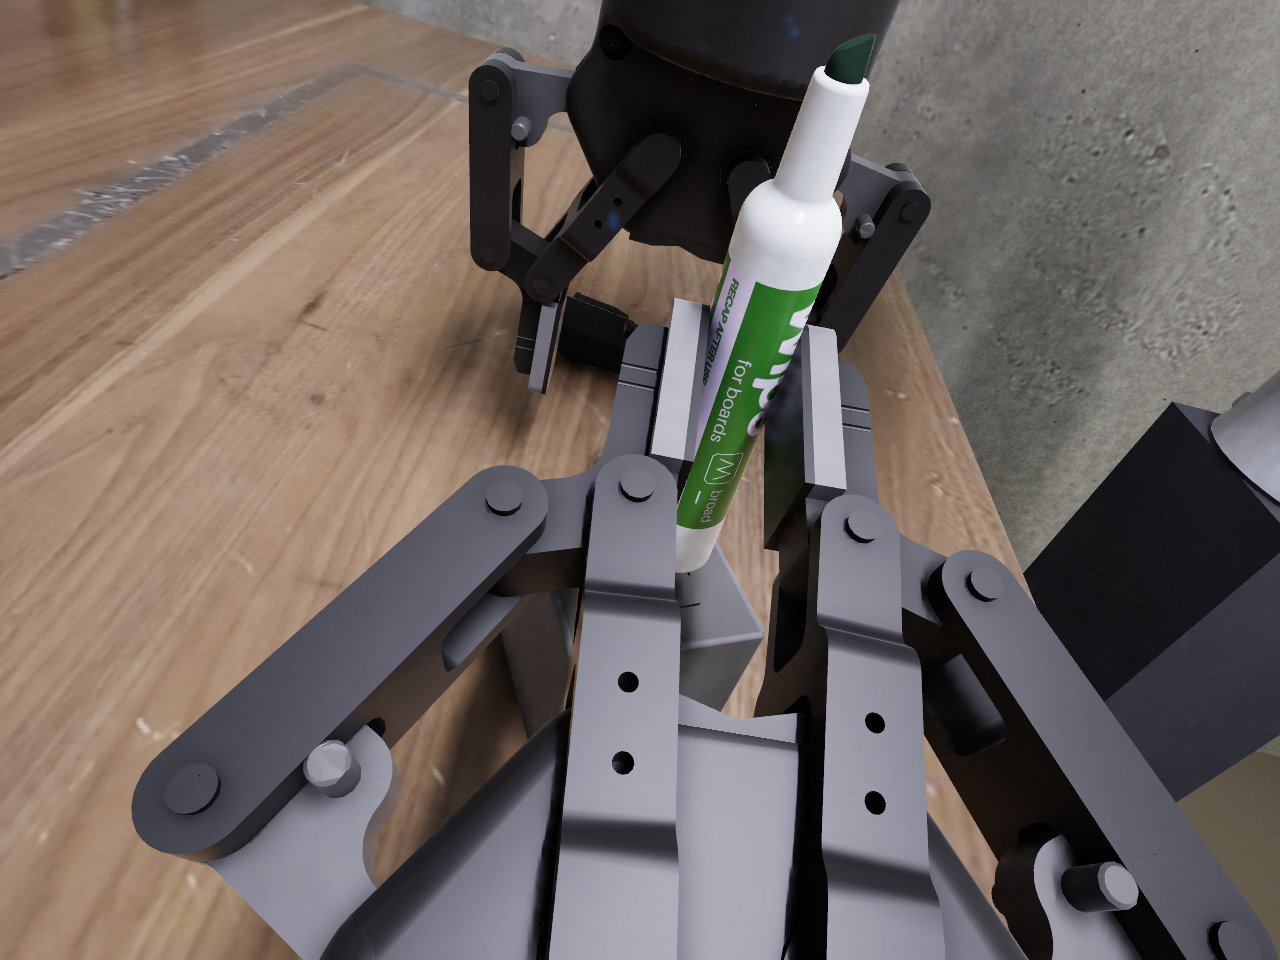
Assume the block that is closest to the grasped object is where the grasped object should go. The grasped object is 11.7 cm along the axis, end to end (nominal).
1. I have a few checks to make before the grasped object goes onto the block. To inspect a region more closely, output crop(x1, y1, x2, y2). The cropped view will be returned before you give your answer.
crop(300, 230, 980, 910)
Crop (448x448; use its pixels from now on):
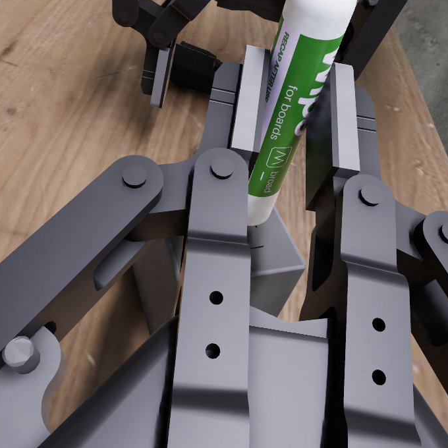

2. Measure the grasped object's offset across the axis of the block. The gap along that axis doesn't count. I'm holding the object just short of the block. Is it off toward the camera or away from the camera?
It's off toward the camera.

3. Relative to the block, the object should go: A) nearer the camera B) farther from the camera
B

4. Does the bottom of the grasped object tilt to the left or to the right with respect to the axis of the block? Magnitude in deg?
Right, 1°

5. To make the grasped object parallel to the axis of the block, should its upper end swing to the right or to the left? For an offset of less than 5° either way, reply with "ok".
ok

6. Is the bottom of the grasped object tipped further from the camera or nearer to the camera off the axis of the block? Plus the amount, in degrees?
Further, 10°
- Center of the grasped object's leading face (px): (247, 206)
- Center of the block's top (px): (224, 222)
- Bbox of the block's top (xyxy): [145, 173, 308, 287]
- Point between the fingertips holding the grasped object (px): (289, 95)
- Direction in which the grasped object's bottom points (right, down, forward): [-0.17, 0.63, 0.76]
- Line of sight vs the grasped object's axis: 37°
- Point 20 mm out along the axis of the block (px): (236, 187)
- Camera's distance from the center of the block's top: 20.0 cm
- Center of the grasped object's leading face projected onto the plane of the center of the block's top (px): (235, 234)
